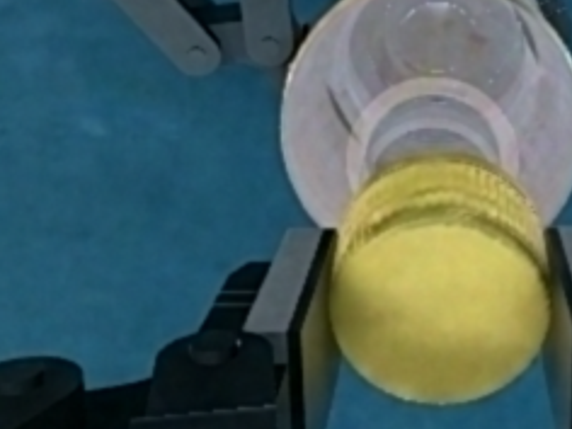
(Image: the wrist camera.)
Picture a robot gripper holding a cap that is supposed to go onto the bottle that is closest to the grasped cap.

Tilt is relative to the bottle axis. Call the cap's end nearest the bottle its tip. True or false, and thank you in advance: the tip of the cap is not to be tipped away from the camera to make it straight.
False
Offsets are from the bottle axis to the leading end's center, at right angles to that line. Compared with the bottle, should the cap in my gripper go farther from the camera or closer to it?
It should go closer to the camera.
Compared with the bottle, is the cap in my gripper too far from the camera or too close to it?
It's too far from the camera.
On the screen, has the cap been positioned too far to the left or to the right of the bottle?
It has been positioned too far to the right.
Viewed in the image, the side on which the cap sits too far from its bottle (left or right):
Right
